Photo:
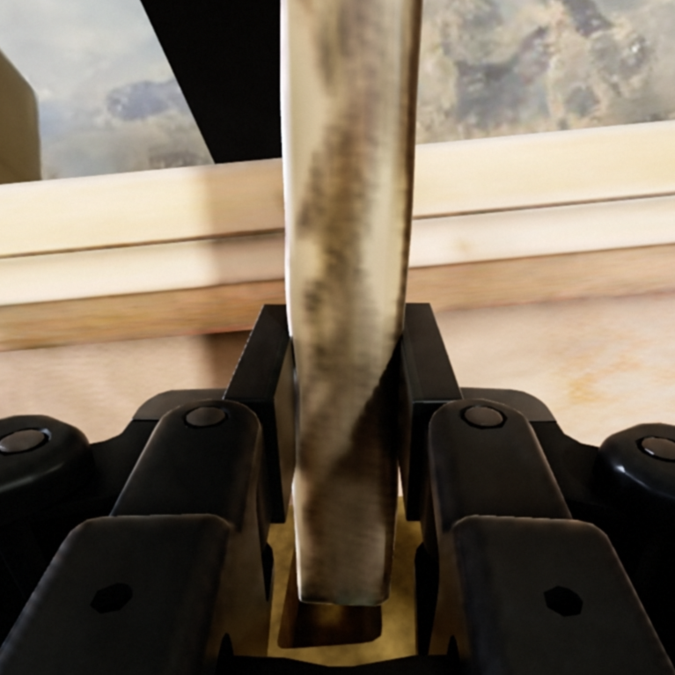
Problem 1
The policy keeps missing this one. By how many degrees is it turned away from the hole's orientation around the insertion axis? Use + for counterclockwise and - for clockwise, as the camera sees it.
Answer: -3°

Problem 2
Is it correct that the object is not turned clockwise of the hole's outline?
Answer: No

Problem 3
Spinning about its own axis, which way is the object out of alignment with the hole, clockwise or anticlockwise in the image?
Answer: It's out clockwise.

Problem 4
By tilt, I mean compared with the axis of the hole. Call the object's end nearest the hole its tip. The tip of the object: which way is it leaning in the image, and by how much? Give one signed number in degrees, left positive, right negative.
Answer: 7°

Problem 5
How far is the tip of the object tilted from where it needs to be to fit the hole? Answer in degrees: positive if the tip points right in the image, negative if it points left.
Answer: -7°

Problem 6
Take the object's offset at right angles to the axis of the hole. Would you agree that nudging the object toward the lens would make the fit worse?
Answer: No

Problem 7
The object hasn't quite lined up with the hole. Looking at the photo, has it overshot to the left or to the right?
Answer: It has overshot to the right.

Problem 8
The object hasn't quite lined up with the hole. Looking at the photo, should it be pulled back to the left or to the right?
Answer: It should be pulled back to the left.
